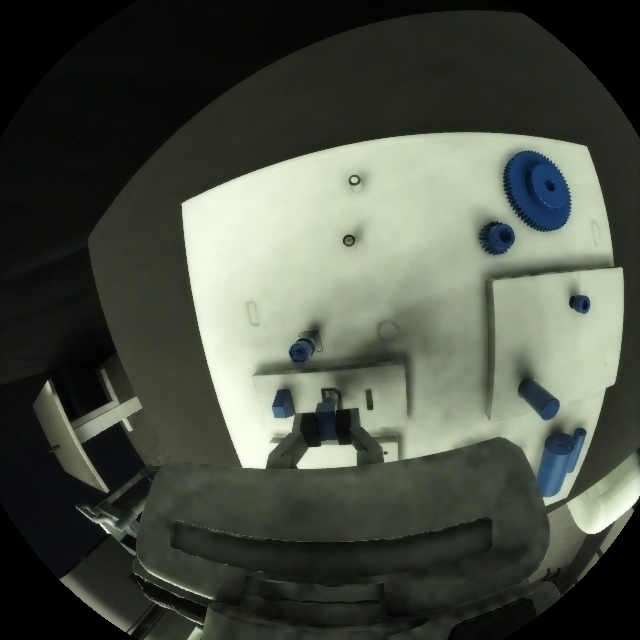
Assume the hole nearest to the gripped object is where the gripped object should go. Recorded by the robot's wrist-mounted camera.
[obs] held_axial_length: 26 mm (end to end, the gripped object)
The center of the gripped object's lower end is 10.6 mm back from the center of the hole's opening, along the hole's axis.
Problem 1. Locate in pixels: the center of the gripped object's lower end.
(330, 408)
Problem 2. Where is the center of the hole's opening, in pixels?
(332, 401)
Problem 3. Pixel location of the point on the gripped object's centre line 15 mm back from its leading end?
(328, 418)
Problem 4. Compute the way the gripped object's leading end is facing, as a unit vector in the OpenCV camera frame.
[0.12, -0.13, 0.99]
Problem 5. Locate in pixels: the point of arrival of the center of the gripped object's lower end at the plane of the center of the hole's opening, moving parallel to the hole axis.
(333, 401)
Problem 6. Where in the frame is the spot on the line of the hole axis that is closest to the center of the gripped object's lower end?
(329, 408)
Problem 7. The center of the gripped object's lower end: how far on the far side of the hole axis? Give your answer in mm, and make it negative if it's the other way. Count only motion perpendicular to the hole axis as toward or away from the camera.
0
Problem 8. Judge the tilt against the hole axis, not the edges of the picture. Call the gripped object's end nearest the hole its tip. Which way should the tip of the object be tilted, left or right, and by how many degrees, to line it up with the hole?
Right, 6 degrees
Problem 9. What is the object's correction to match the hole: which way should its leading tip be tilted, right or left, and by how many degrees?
Right, 6 degrees
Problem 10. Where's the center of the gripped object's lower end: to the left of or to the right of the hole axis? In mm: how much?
1 mm right
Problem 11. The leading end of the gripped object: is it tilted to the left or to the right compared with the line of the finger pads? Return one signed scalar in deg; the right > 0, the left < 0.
0
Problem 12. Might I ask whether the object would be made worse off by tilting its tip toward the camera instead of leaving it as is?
No
